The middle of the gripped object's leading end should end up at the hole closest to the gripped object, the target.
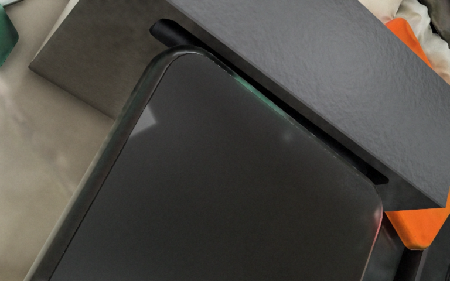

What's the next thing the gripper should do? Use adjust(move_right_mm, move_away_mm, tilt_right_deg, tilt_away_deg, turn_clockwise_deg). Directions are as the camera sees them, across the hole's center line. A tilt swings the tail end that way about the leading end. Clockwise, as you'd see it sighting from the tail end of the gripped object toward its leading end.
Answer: adjust(-3.0, 1.5, 4, -4, -2)
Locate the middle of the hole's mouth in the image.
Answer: [281, 113]
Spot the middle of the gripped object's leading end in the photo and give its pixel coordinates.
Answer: [290, 122]
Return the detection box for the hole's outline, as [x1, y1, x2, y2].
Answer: [150, 19, 384, 184]
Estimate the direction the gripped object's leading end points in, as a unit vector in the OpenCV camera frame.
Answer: [0.41, -0.85, 0.33]
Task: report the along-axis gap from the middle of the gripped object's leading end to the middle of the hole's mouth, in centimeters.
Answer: 0.2 cm
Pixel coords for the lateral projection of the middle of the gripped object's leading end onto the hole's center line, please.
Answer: [278, 121]
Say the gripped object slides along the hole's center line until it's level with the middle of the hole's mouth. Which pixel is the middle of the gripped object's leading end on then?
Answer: [293, 115]
